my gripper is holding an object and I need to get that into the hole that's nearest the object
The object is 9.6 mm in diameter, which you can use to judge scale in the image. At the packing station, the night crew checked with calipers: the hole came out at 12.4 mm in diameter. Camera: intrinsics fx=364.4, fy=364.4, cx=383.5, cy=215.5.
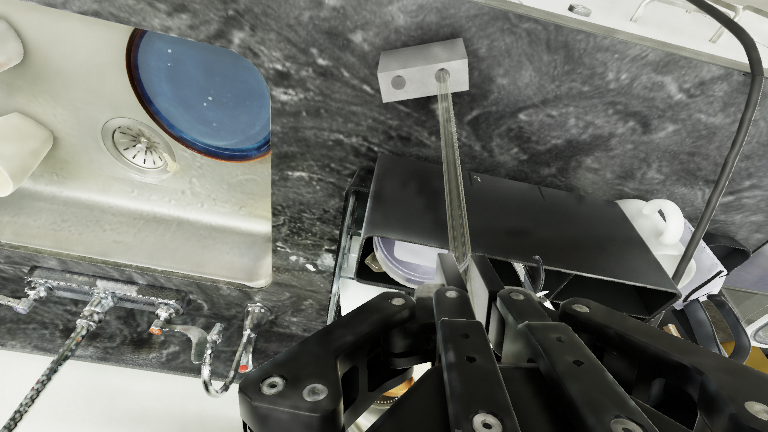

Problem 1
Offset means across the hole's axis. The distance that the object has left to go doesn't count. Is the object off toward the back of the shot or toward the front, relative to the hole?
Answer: Toward the front

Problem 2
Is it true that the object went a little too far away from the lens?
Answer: No
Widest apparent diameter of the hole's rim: 16 px
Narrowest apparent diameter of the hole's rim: 15 px
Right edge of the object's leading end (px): (448, 76)
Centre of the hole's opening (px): (442, 75)
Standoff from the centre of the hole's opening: 16 mm
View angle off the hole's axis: 23°
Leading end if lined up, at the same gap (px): (443, 84)
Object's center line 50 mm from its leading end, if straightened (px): (446, 109)
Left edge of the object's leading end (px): (436, 79)
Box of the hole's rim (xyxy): [434, 68, 450, 83]

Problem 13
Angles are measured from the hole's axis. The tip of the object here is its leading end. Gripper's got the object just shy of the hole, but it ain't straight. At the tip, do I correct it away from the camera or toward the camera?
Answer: Away

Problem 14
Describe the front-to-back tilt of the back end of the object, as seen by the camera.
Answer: Leaning away from the camera
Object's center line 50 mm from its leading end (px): (446, 114)
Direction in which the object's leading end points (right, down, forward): [0.06, -0.74, 0.67]
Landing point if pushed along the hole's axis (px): (441, 70)
